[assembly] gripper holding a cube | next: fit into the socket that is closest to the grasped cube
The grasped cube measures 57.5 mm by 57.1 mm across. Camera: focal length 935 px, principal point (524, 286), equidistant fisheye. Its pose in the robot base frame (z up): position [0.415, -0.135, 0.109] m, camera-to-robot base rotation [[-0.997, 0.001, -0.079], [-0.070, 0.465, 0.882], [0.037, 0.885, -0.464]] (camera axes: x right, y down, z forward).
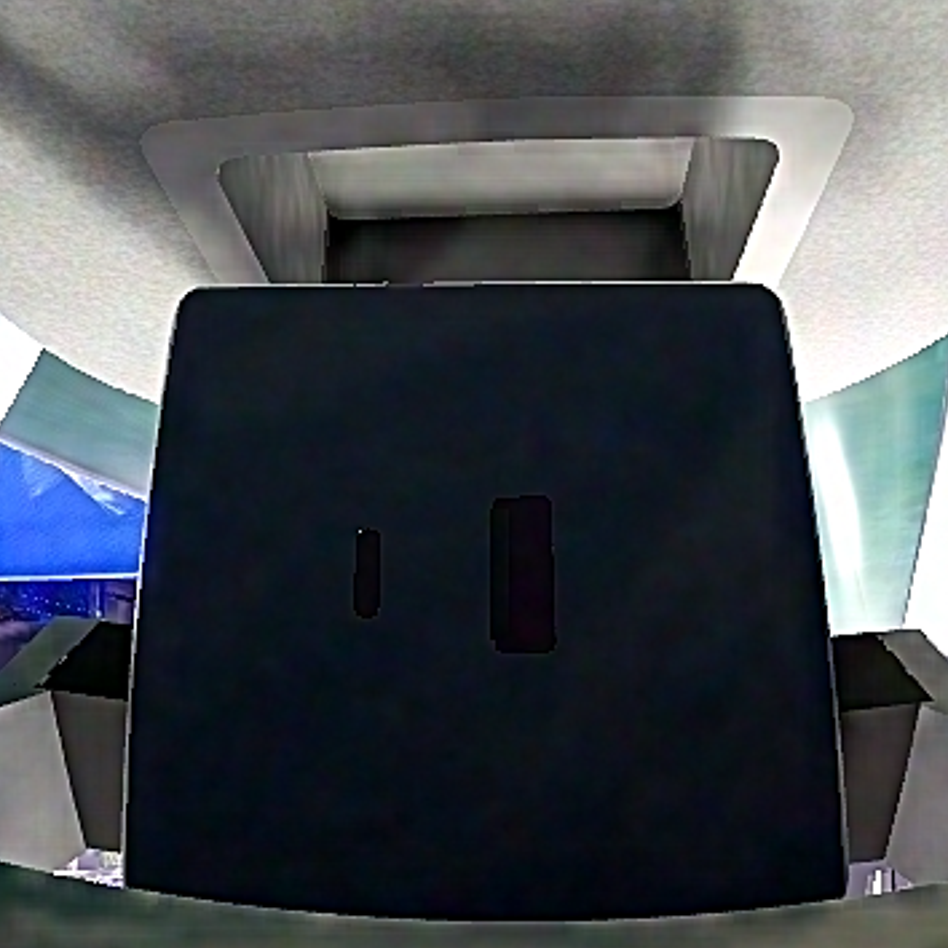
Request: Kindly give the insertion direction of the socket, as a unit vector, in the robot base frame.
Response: [0.00, 0.00, -1.00]
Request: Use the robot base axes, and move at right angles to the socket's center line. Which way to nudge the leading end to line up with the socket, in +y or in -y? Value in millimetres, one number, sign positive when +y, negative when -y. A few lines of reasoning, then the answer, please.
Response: Move right ≈ 2.9 mm, along [-1.00, -0.05, 0.00]
Move away from the camera ≈ 4.4 mm, along [-0.05, 1.00, 0.00]
y: 2.9 × -0.05 + 4.4 × 1.0 = 4.3 mm
Final answer: 4.3
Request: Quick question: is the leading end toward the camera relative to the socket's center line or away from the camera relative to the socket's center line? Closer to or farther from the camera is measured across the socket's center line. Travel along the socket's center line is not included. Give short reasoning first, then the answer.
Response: Leading end at (482, 388), socket at (503, 282)
Gap along the axis ≈ 16.1 mm
Pushed straight in, it lands at (480, 266)
Its miss has a component of 16.7 px toward the camera
Scale that way ≈ 3.79 px/mm
Offset = 16.7 / 3.79 = 4.4 mm
Final answer: Toward
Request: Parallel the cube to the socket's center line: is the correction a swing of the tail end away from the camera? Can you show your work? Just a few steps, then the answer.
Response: If it were straight, the cube would be seen about 69° from end-on
It's seen about 67° from end-on
Its tail end leans 69 - 67 = 2° toward the camera, so its leading end points away from the camera
Final answer: Yes
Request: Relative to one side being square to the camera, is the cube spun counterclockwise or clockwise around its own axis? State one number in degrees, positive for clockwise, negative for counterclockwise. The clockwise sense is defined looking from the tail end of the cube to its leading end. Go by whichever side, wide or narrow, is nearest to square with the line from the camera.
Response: -1
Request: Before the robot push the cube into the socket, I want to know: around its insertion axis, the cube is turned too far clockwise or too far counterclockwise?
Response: Too far clockwise
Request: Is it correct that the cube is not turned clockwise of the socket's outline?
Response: No
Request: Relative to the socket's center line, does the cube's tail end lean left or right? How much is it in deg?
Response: Left, 1°
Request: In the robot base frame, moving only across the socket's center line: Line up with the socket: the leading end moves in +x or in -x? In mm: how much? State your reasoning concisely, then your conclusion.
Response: Move right ≈ 2.9 mm, along [-1.00, -0.05, 0.00]
Move away from the camera ≈ 4.4 mm, along [-0.05, 1.00, 0.00]
x: 2.9 × -1.0 + 4.4 × -0.05 = -3.1 mm
Final answer: -x, 3.1 mm
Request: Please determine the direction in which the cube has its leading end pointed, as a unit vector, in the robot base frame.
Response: [-0.02, 0.03, -1.00]
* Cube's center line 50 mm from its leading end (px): (486, 833)
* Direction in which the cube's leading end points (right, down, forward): [-0.02, -0.87, 0.49]
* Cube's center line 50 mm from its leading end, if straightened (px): (495, 832)
